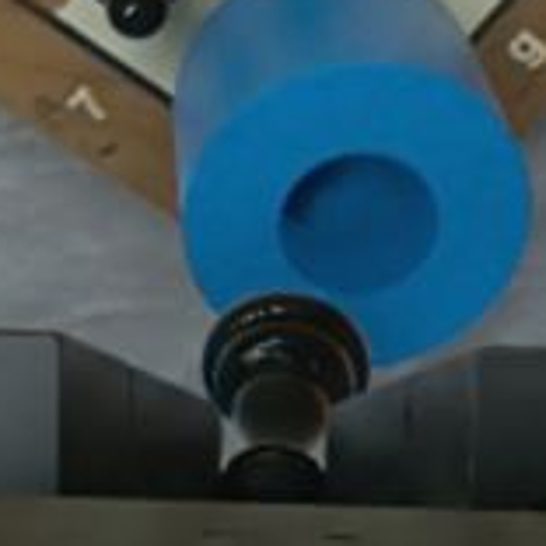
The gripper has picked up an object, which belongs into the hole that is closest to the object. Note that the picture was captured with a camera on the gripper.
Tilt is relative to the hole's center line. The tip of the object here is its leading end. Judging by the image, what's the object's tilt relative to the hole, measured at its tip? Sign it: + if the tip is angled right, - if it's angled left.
9°
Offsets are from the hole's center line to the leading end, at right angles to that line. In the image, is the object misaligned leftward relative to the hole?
Yes
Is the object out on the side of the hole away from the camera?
No
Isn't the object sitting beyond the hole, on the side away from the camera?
No
